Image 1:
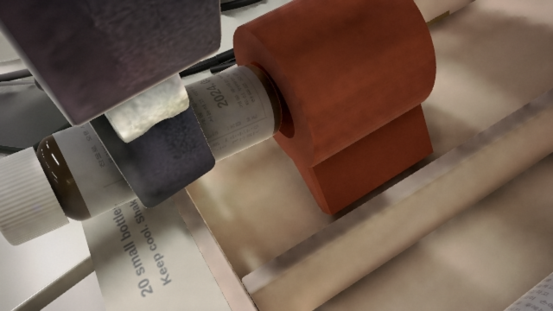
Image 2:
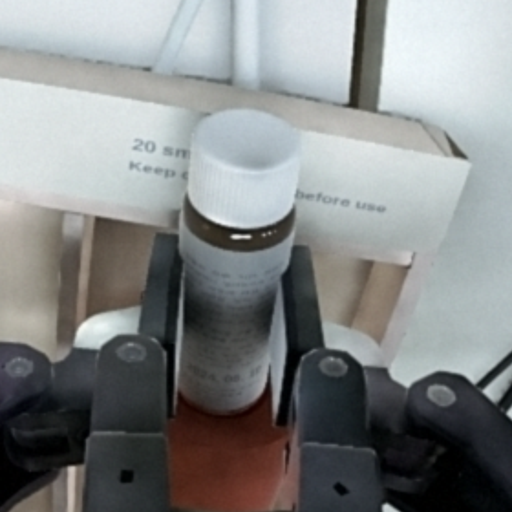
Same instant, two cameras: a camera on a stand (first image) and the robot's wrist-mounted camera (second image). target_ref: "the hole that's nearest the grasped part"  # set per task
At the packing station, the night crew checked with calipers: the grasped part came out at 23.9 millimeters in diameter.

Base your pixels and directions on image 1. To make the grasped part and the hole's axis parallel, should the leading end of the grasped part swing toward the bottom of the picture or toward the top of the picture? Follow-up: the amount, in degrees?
Up, 5.2°
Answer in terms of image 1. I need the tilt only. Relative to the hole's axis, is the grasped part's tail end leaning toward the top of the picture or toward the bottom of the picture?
Up
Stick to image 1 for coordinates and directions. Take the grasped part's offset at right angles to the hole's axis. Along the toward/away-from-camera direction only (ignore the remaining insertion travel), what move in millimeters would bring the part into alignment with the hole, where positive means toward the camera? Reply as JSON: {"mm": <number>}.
{"mm": -1.5}
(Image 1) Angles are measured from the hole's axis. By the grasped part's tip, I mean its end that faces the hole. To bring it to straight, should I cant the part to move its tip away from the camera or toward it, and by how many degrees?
Tip toward the camera, 10.8°
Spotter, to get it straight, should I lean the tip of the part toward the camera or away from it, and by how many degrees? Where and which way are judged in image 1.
Toward the camera, 10.8°
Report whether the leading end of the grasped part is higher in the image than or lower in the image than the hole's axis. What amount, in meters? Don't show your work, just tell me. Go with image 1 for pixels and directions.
Higher, 0.0017 m
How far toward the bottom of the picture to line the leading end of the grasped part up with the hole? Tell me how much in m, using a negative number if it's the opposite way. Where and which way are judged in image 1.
0.0017
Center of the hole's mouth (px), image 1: [271, 100]
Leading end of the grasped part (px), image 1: [262, 98]
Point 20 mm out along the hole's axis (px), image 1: [215, 130]
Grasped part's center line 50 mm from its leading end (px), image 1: [106, 162]
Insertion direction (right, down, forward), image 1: [0.85, -0.48, 0.22]
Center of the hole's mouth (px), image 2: [218, 381]
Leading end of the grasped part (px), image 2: [219, 380]
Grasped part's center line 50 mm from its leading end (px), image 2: [235, 243]
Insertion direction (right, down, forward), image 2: [-0.21, 0.86, 0.46]
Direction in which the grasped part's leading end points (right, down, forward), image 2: [-0.12, 0.77, 0.63]
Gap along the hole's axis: 0.0025 m
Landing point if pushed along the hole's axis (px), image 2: [218, 387]
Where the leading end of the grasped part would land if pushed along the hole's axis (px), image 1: [269, 95]
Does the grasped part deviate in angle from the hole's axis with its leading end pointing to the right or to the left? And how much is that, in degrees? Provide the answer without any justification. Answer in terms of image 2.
Right, 3.8°
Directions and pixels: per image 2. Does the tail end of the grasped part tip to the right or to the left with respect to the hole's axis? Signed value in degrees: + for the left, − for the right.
3.8
